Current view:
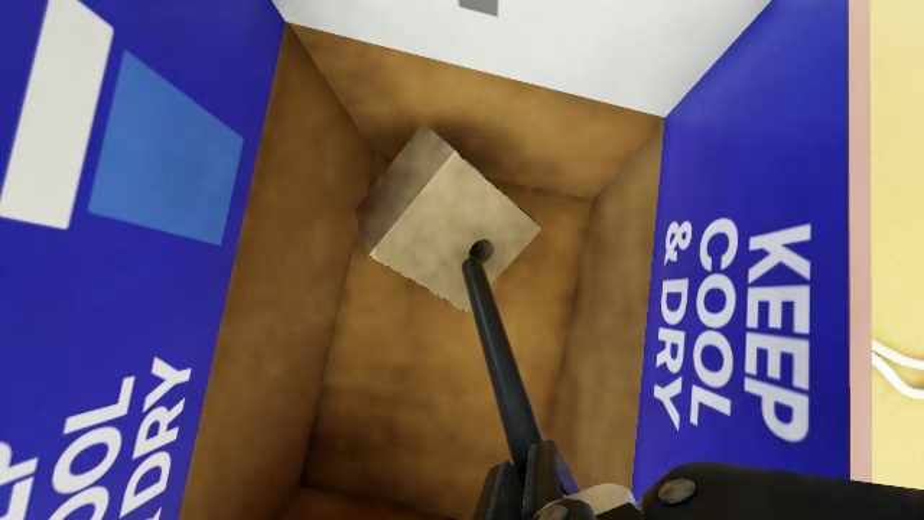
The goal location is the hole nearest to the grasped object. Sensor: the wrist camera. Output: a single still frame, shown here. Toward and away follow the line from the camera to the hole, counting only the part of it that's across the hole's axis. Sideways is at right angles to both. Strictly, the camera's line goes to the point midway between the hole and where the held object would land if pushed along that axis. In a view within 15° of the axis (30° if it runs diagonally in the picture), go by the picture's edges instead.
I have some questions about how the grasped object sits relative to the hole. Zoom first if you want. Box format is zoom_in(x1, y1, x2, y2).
zoom_in(410, 190, 560, 340)
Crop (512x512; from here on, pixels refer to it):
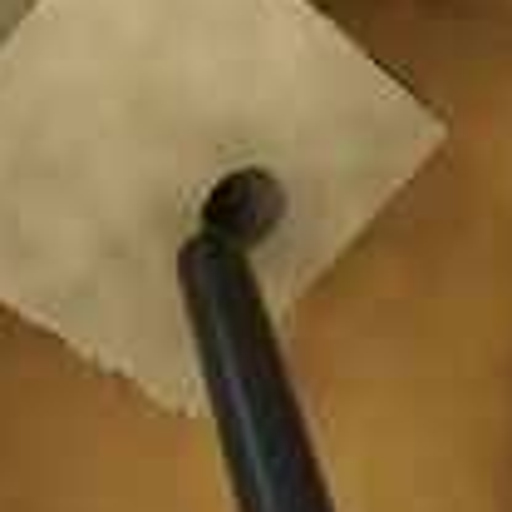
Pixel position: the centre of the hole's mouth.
[244, 209]
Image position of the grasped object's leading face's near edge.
[191, 229]
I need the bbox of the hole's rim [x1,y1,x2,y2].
[201, 168, 286, 250]
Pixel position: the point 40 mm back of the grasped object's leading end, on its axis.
[272, 466]
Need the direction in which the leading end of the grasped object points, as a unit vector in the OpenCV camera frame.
[-0.16, -0.57, 0.81]
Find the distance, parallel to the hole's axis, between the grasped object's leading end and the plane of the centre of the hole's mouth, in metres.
0.0078 m
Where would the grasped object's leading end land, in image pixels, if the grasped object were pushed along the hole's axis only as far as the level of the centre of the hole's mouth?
[188, 223]
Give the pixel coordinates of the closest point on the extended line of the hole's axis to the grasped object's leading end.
[266, 237]
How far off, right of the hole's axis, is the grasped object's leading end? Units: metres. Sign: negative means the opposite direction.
-0.0071
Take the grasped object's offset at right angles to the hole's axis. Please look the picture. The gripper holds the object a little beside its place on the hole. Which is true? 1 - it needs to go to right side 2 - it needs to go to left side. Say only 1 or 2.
1
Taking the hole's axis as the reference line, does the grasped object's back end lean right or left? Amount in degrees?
left, 11.0°
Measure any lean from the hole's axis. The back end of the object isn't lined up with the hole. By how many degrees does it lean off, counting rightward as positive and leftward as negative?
-11.0°
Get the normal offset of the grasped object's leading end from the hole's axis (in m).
0.0081 m
